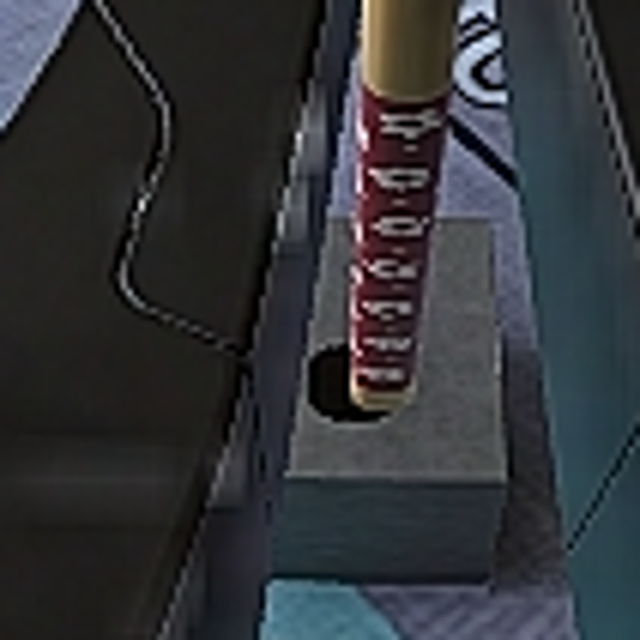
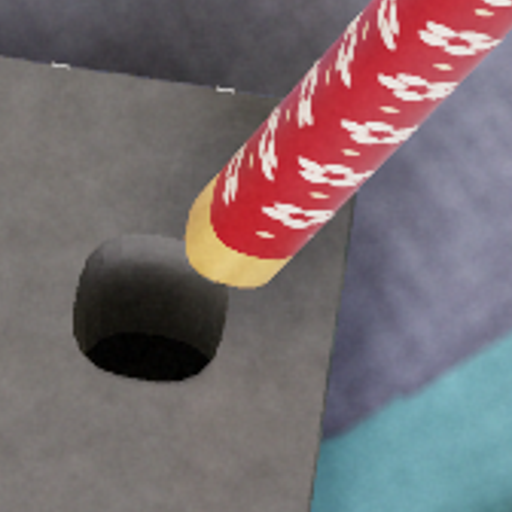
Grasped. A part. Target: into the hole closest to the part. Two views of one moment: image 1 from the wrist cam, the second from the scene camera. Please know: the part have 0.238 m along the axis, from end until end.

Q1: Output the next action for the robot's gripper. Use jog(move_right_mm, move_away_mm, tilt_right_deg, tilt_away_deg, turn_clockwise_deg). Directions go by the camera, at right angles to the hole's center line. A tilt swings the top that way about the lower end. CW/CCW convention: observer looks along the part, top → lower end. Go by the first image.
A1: jog(-3.7, 5.3, 0, 12, 0)
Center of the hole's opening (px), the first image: [352, 383]
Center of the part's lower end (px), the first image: [382, 385]
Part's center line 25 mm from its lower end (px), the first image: [387, 315]
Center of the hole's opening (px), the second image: [150, 307]
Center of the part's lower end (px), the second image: [231, 240]
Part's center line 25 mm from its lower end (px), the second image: [316, 149]
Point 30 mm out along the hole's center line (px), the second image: [159, 180]
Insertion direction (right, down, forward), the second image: [-0.04, 0.36, 0.93]
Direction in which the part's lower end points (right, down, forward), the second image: [-0.24, 0.31, 0.92]
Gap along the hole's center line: 8.9 mm
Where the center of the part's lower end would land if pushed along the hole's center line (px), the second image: [228, 277]
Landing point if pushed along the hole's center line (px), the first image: [379, 420]
